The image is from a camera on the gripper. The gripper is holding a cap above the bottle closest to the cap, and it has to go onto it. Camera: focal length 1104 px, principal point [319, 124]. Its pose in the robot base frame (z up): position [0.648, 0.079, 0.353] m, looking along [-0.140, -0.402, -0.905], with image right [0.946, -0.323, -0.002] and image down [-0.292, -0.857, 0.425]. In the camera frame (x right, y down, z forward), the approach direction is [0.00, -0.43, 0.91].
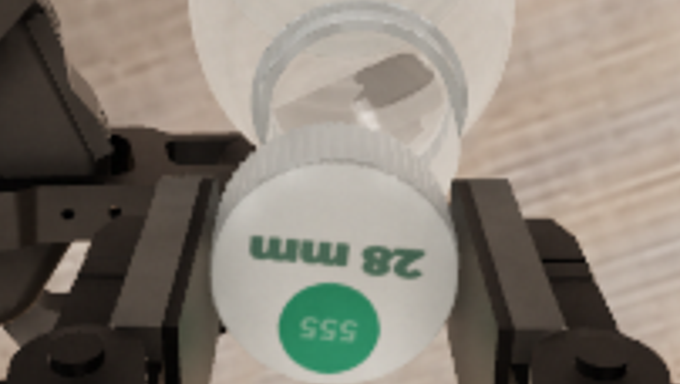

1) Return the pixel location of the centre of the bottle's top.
[363, 154]
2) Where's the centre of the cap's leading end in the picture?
[333, 233]
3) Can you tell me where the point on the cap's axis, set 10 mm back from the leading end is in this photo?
[334, 265]
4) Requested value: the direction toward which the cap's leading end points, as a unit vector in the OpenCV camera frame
[0.00, -0.30, 0.95]
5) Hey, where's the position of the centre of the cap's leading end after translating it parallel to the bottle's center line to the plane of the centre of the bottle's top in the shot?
[332, 205]
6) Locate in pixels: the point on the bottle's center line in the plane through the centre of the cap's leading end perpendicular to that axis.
[364, 180]
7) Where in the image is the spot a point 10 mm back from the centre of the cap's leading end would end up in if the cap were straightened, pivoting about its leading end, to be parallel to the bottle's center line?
[334, 274]
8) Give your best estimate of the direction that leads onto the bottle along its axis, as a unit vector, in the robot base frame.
[0.00, 0.00, -1.00]
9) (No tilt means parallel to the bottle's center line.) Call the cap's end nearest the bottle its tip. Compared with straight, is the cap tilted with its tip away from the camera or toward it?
It's tilted with its tip away from the camera.
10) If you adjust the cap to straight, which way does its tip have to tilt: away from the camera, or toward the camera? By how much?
Toward the camera, 8 degrees
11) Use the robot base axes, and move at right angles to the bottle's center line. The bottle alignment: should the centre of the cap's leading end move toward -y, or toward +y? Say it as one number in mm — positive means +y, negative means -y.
6.1
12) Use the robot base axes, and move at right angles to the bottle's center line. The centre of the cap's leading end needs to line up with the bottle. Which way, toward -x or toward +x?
+x
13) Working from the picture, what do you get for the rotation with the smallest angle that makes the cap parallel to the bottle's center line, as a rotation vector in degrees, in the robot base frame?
[7, -3, 0]
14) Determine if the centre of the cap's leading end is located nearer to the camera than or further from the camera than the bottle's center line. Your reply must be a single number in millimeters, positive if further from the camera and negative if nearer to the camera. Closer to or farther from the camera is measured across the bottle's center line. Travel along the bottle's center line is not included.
7.6
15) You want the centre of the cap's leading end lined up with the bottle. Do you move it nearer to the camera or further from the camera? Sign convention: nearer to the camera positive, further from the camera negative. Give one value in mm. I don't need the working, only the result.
7.6
